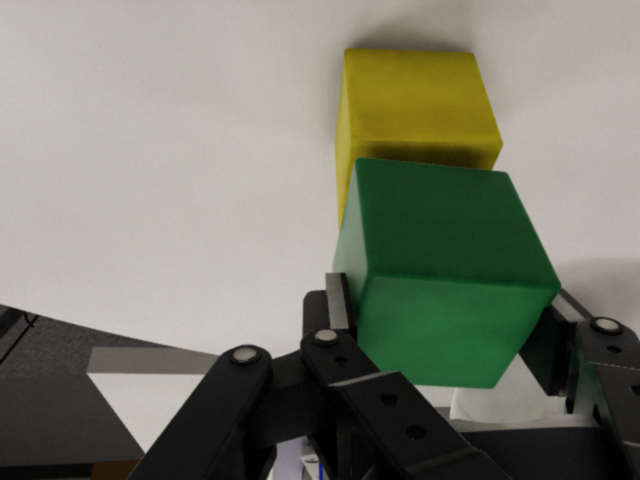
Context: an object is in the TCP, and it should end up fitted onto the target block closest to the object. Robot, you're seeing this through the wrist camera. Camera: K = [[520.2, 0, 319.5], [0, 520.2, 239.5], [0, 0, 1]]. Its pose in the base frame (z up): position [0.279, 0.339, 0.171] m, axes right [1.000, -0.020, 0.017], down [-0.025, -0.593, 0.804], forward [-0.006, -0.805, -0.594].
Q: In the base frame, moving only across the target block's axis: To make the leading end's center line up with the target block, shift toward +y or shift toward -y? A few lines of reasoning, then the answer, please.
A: Move to the right ≈ 1.6 mm, along [0.98, 0.22, 0.00]
Move away from the viewer ≈ -3.1 mm, along [0.22, -0.98, 0.00]
y: 1.6 × 0.22 + -3.1 × -0.98 = 3.4 mm
Answer: +y
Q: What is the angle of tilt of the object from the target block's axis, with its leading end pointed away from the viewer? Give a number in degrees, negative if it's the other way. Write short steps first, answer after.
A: Leading end at (413, 221)
30 mm back along its center line: (428, 286)
If it were straight, that would be at (425, 296)
The difference has a component of 8.5 px toward the viewer
At about 1.63 px/mm, that's 8.5 / 1.63 = 5.2 mm
Its rear end leans asin(5.2 / 30) = 10° that way, so its leading end points away from the viewer
Answer: 10
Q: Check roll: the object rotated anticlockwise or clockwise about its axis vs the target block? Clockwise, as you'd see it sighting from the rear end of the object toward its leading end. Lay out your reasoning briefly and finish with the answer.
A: Across its leading end, its midline runs from (342, 214) to (482, 227)
Matched to the target block, that would run from (341, 219) to (484, 222)
So it's rolled about 5° clockwise
Answer: Clockwise
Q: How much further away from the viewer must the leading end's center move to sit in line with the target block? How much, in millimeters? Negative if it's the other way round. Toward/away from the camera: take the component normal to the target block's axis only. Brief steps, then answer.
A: Leading end at (413, 221), target block at (413, 194)
Gap along the axis ≈ 9.4 mm
Pushed straight on, it lands at (410, 200)
Its miss has a component of 5.6 px away from the viewer
Scale that way ≈ 1.83 px/mm
Offset = 5.6 / 1.83 = 3.1 mm
Answer: -3.1
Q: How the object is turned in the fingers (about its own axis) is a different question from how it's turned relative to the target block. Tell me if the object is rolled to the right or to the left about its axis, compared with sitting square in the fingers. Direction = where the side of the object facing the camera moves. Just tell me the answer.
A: Right
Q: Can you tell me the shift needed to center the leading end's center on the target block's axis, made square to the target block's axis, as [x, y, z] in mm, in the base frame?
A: [0.9, 3.3, 0.0]
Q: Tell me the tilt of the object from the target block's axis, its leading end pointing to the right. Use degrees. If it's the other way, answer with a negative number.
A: -3
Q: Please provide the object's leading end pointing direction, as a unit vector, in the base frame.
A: [-0.01, -0.18, -0.98]
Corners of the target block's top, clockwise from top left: (351, 139), (506, 144), (463, 237), (338, 235)
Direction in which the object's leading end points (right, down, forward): [-0.02, -0.68, 0.73]
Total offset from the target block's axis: 3.5 mm
